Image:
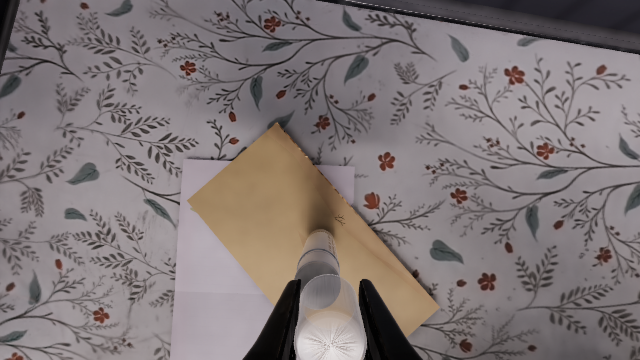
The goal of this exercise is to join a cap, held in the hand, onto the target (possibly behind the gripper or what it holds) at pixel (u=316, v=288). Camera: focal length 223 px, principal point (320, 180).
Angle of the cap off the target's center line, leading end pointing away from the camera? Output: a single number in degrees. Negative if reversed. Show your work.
If it were straight, the cap would be seen about 26° from end-on
It's seen about 31° from end-on
Its rear end leans 31 - 26 = 5° away from the camera, so its leading end points toward the camera
Answer: -5
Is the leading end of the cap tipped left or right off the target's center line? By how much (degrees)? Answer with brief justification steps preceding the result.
Leading end at (328, 302)
20 mm back along its center line: (329, 334)
If it were straight, that would be at (329, 329)
The difference has a component of 0.4 px right
At about 2.76 px/mm, that's 0.4 / 2.76 = 0.1 mm
Its rear end leans asin(0.1 / 20) = 0° that way
Answer: 0°
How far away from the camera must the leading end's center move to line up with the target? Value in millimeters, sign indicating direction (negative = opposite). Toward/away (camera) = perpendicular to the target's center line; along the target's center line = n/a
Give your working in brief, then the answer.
Leading end at (328, 302), target at (316, 288)
Gap along the axis ≈ 5.2 mm
Pushed straight on, it lands at (328, 296)
Its miss has a component of 8.1 px away from the camera
Scale that way ≈ 2.15 px/mm
Offset = 8.1 / 2.15 = 3.8 mm
Answer: -3.8
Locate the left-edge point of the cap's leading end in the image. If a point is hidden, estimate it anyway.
(300, 301)
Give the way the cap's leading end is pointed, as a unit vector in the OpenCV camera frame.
[0.02, -0.04, 1.00]
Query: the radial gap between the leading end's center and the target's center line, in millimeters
6.8
